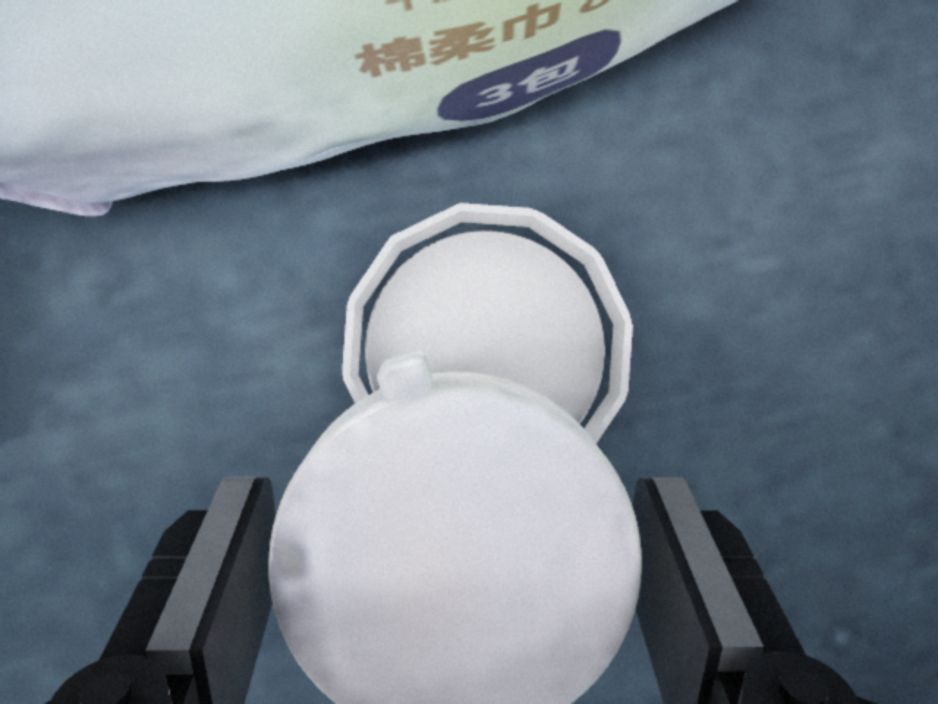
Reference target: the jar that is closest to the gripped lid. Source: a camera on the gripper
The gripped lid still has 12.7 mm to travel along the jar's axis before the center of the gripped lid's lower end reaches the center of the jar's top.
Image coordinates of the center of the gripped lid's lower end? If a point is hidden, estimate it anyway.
(455, 537)

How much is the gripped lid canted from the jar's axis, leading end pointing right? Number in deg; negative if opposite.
-1

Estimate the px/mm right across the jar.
5.8

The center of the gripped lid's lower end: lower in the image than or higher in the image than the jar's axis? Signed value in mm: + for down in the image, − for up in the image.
29.8

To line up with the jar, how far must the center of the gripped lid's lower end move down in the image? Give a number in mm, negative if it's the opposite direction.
-29.8

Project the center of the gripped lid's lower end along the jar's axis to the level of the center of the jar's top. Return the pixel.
(456, 520)

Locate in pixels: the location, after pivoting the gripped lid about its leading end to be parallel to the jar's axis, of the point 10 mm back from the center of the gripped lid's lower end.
(454, 553)

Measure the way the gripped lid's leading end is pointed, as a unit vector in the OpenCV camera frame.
[-0.03, -0.13, 0.99]

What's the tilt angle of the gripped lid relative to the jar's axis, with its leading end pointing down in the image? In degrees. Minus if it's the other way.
-9

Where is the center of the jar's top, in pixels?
(487, 348)
